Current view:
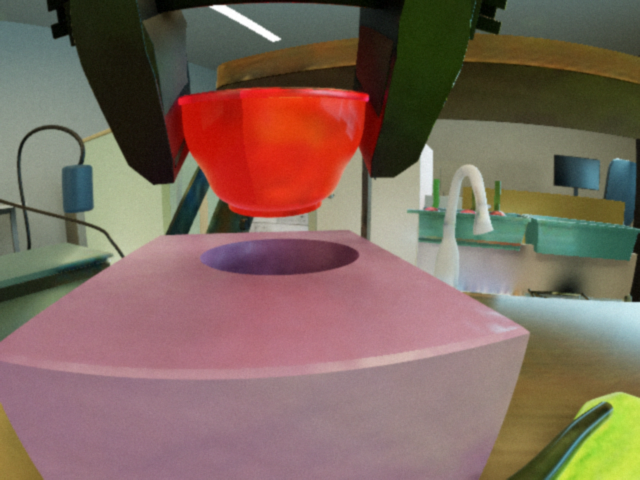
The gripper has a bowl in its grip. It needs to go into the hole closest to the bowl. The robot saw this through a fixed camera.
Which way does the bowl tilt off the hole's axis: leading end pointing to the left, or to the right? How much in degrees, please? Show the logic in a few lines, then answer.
Leading end at (275, 202)
20 mm back along its center line: (273, 126)
If it were straight, that would be at (275, 127)
The difference has a component of 1.3 px to the left
At about 3.86 px/mm, that's 1.3 / 3.86 = 0.3 mm
Its rear end leans asin(0.3 / 20) = 1° that way, so its leading end points to the right
=> 1° right

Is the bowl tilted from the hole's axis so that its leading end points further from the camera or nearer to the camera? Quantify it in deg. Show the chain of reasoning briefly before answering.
If it were straight, the bowl would be seen about 86° from end-on
It's seen about 74° from end-on
Its rear end leans 86 - 74 = 12° nearer to the camera, so its leading end points further from the camera
=> 12° further

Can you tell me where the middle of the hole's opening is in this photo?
(279, 252)

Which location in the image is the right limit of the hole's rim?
(356, 250)

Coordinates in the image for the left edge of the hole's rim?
(202, 254)

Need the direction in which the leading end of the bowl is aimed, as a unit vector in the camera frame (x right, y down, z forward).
[-0.02, 0.92, 0.39]

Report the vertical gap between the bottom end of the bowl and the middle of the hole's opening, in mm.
14.5

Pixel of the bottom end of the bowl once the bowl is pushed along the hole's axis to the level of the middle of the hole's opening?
(276, 255)
